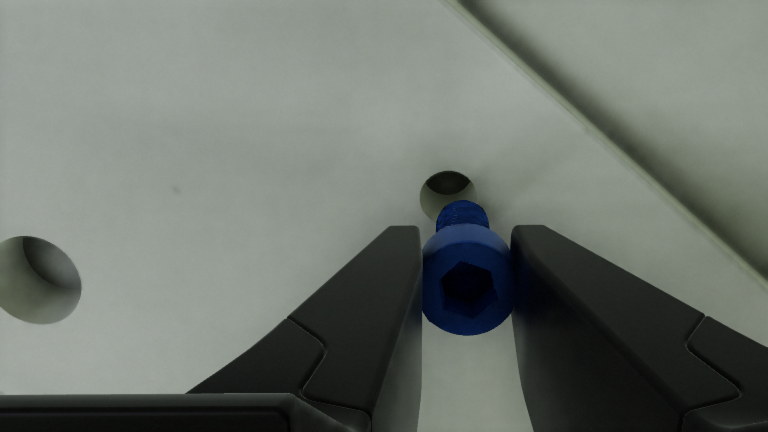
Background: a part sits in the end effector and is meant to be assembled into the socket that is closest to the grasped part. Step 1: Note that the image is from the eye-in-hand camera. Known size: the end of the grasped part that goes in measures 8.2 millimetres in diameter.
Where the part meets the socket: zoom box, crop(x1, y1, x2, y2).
crop(350, 130, 600, 380)
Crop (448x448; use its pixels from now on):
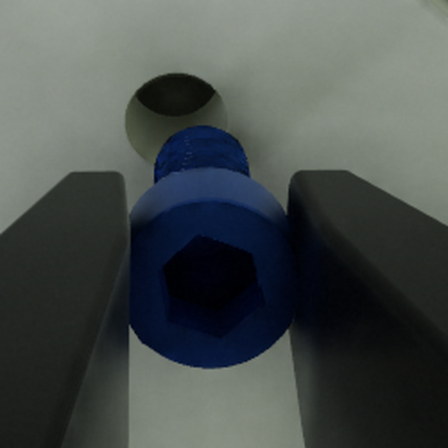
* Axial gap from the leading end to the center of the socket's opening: 2.8 mm
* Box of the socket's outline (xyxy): [126, 74, 226, 168]
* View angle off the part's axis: 17 degrees
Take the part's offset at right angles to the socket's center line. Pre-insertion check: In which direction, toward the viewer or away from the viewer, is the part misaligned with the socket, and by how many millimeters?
Away from the viewer, 3.5 mm
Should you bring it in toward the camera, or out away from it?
In toward the camera
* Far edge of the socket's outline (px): [179, 168]
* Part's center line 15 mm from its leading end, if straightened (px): [206, 238]
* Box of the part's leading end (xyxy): [154, 123, 248, 212]
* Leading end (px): [201, 168]
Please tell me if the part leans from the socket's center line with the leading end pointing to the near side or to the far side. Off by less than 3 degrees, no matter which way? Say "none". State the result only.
Far side
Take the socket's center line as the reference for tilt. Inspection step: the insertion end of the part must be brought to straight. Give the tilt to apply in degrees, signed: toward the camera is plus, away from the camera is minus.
5°
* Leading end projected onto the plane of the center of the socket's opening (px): [200, 156]
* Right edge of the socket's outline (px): [226, 119]
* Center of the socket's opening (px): [176, 122]
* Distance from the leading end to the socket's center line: 4.0 mm
